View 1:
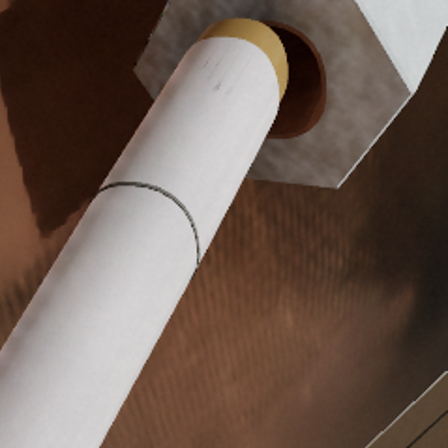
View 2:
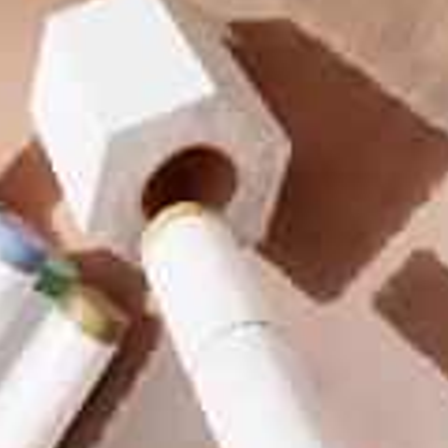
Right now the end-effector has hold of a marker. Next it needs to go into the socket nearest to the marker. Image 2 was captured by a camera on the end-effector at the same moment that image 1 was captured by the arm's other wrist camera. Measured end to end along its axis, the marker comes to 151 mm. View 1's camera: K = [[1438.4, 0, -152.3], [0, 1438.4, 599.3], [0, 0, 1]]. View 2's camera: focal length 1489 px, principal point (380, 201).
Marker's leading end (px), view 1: (244, 62)
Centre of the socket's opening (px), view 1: (266, 81)
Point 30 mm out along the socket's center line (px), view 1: (187, 223)
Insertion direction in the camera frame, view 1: [0.47, -0.77, 0.44]
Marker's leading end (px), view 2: (177, 234)
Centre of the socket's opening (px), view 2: (189, 190)
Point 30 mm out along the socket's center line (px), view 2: (243, 288)
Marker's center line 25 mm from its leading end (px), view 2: (219, 320)
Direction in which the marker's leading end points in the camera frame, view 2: [-0.37, -0.54, 0.75]
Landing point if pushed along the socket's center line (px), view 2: (169, 218)
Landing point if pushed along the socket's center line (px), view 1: (256, 40)

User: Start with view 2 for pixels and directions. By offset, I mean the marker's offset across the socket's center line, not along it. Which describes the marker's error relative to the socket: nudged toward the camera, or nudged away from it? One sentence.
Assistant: It's nudged away from the camera.

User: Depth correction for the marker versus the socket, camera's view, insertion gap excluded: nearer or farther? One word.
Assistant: nearer

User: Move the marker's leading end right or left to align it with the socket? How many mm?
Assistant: 5.4 mm right

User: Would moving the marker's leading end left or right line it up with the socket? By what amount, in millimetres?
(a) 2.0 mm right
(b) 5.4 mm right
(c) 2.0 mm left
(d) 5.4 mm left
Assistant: b

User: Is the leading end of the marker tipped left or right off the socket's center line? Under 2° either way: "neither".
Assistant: neither

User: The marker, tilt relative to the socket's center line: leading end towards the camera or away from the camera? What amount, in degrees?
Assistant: 0°
